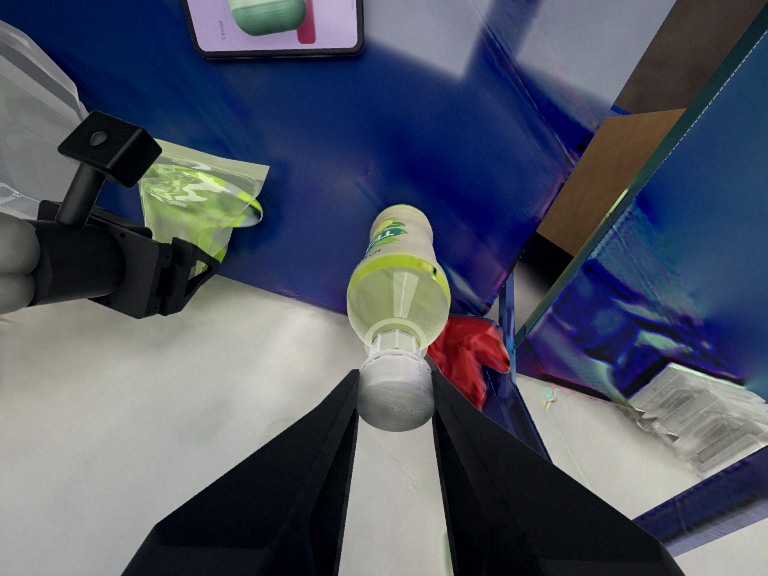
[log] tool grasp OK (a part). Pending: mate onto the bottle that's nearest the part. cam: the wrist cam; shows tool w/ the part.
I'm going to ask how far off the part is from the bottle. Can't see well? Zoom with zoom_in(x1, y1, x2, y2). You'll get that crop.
zoom_in(330, 300, 460, 430)
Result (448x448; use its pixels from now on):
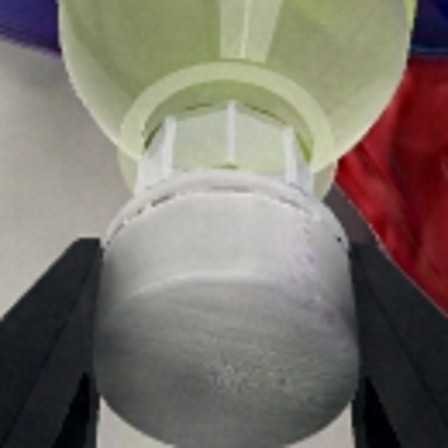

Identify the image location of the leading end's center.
(225,263)

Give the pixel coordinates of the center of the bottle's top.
(224,227)

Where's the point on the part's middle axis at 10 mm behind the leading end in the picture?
(225,329)

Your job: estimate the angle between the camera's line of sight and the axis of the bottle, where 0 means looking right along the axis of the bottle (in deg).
44

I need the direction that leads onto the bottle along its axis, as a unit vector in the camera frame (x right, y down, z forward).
[0.05, -0.47, 0.88]

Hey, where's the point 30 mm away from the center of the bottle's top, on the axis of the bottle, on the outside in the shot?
(219,434)

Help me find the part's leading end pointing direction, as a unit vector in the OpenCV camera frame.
[0.05, -0.48, 0.88]

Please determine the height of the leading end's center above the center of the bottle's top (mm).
8

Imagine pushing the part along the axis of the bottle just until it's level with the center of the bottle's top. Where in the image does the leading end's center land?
(226,217)

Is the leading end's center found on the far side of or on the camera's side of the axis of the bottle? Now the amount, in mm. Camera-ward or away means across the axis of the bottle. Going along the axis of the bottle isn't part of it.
2 mm to the camera's side

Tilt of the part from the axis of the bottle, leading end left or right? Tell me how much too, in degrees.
1° left

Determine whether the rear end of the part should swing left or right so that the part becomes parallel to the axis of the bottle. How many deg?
1° left

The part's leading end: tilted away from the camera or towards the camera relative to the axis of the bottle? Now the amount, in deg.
0°
